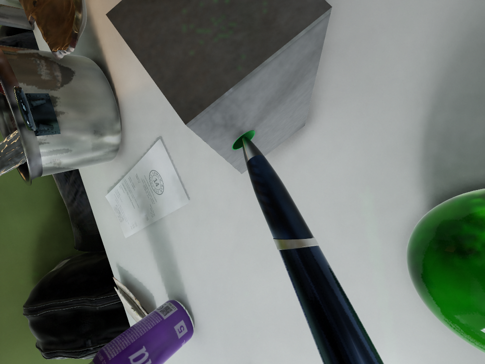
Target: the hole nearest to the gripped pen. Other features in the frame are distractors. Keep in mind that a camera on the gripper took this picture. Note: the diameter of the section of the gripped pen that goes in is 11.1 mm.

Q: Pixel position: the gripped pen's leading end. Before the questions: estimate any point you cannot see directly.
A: (245, 139)

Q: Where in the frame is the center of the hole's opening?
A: (243, 140)

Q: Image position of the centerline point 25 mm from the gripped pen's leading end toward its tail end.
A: (265, 182)

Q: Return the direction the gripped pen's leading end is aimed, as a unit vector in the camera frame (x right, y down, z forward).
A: [-0.31, -0.76, 0.58]

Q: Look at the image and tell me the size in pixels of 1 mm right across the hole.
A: 2.2

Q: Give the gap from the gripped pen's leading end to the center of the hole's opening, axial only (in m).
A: 0.0009

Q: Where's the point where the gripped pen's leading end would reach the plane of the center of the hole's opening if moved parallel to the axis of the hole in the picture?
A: (243, 138)

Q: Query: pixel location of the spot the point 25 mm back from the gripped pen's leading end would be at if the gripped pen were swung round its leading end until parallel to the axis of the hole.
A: (279, 184)

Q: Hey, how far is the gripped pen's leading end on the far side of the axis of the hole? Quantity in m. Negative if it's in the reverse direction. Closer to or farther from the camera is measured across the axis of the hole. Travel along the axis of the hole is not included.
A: -0.0022

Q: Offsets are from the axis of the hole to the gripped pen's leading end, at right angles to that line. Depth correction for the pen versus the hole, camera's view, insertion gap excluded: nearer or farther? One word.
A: farther

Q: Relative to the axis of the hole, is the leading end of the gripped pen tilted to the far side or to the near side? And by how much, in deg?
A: 25° to the far side

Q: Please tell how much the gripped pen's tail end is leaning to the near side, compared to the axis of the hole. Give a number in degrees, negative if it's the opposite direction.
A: 25
